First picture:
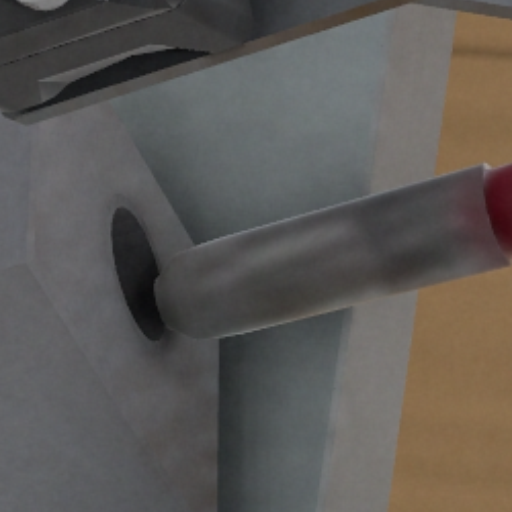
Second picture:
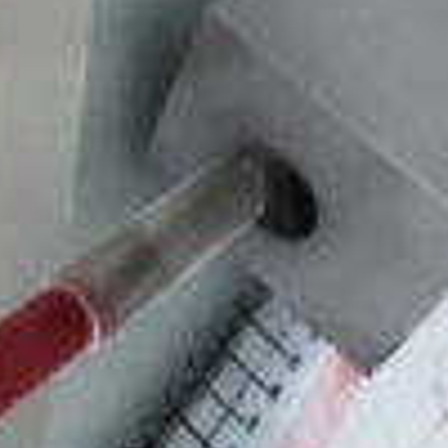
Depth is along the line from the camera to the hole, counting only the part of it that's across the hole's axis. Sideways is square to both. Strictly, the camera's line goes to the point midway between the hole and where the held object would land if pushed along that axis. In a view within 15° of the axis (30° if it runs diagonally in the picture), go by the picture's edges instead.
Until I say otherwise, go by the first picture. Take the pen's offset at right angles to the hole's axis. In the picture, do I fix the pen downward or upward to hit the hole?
Fix it upward in the picture.

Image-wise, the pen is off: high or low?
Low

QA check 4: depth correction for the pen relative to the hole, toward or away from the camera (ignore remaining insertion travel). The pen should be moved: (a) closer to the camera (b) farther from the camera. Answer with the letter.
a

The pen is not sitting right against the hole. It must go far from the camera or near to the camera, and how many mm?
Near to the camera, by 2.4 mm.
